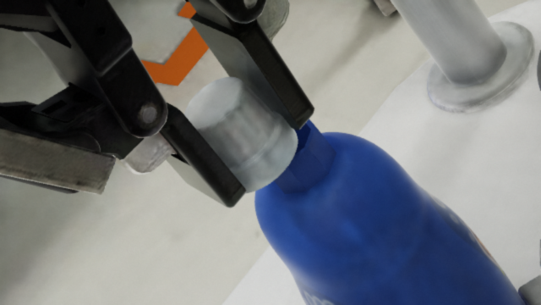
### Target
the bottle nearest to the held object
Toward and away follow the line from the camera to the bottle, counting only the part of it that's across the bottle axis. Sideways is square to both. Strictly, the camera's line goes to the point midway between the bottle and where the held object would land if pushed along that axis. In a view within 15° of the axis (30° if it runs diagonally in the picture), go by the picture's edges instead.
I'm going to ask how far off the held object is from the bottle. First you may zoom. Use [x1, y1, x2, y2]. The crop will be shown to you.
[150, 40, 360, 250]
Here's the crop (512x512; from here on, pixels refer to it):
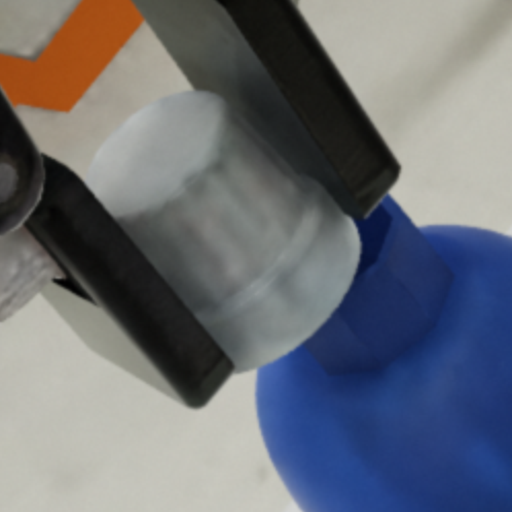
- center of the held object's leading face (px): (267, 292)
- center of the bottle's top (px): (330, 248)
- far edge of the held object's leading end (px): (229, 243)
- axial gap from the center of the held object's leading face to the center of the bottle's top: 5.0 mm
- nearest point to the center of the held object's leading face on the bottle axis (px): (306, 219)
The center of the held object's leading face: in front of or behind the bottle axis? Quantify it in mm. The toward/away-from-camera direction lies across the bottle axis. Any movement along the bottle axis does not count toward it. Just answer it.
in front, 6.1 mm
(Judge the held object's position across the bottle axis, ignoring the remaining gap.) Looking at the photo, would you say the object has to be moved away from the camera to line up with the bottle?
Yes
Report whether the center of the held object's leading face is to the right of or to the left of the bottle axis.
left
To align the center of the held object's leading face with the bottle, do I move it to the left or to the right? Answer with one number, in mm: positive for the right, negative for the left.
8.5
